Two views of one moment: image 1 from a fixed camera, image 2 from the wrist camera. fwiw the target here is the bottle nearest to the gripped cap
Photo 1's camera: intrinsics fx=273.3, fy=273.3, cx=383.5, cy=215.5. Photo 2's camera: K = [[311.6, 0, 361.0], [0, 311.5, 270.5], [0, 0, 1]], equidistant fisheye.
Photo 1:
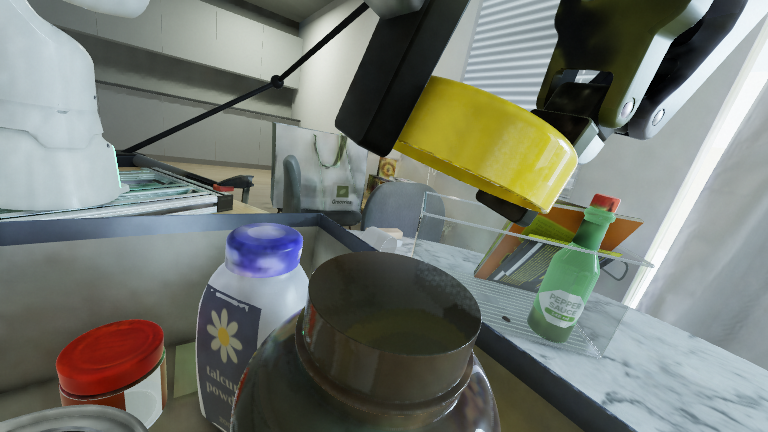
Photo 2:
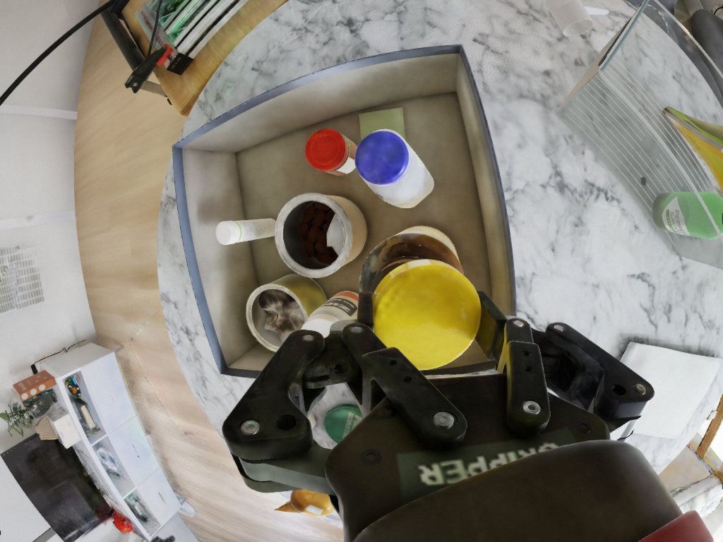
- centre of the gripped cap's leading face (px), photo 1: (449, 171)
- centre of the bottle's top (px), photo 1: (396, 287)
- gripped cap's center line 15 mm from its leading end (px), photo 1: (473, 123)
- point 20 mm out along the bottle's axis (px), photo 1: (411, 223)
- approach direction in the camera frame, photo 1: [-0.19, 0.94, 0.28]
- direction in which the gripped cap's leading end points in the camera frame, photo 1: [-0.41, 0.89, 0.19]
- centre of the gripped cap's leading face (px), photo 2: (422, 311)
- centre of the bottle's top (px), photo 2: (406, 300)
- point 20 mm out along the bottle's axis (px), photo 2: (401, 310)
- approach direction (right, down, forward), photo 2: [0.26, -0.19, 0.95]
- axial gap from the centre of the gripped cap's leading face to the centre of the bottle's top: 35 mm
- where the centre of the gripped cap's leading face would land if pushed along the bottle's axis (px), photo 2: (426, 294)
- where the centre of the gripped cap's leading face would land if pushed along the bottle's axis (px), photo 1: (421, 275)
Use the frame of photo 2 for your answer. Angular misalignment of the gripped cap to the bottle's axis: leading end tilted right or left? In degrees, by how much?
left, 14°
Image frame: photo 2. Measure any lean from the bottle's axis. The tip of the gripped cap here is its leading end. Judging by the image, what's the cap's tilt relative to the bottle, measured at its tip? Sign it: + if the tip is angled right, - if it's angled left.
-14°
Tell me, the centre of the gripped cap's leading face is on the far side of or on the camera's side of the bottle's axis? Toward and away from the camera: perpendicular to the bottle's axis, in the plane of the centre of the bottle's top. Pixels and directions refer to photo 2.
camera's side
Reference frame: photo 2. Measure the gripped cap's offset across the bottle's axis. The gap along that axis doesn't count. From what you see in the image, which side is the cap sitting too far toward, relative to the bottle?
The right
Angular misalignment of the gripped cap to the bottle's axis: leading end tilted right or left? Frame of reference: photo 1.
left
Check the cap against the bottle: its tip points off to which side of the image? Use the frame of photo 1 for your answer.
Left
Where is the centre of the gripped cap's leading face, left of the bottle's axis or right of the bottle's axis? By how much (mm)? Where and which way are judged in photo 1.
right, 6 mm
